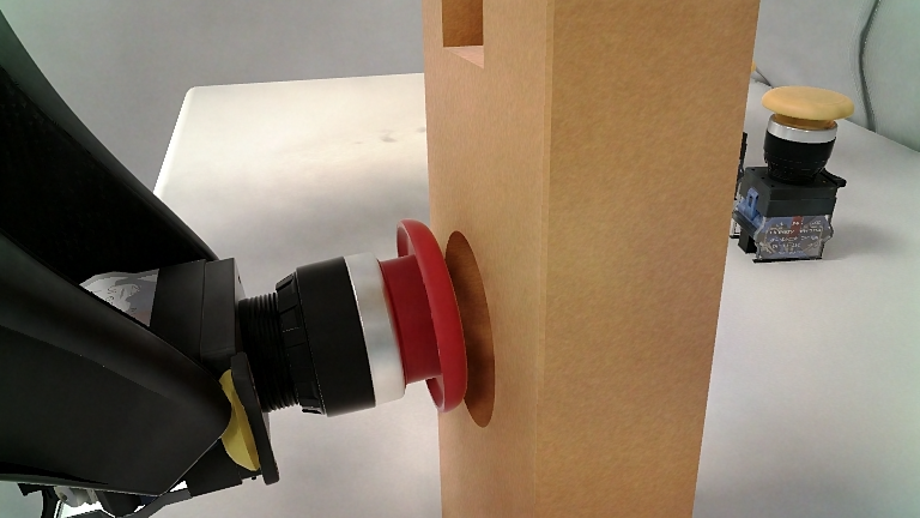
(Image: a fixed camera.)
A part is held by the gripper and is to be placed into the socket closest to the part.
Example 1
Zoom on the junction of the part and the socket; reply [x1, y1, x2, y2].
[170, 80, 580, 490]
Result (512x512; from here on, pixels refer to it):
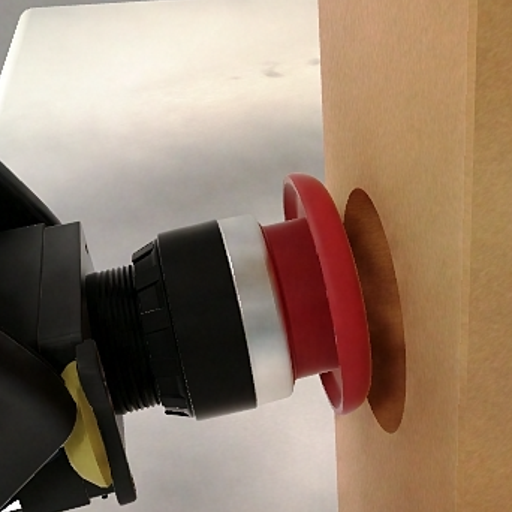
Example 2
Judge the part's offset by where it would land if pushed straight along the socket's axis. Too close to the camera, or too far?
Too close.
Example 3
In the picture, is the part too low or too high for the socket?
It's too high in the picture.
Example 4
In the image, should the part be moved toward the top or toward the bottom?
Bottom
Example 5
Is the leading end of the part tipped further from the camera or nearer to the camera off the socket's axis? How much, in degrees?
Nearer, 2°
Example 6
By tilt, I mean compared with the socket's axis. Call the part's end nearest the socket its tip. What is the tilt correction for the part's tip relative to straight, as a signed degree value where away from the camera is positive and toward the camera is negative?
+2°
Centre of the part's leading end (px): (346, 286)
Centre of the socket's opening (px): (370, 309)
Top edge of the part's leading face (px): (322, 178)
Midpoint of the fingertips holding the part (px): (30, 346)
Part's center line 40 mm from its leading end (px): (87, 345)
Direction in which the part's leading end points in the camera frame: [0.96, -0.21, 0.19]
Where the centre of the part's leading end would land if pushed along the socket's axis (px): (371, 282)
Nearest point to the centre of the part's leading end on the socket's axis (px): (346, 313)
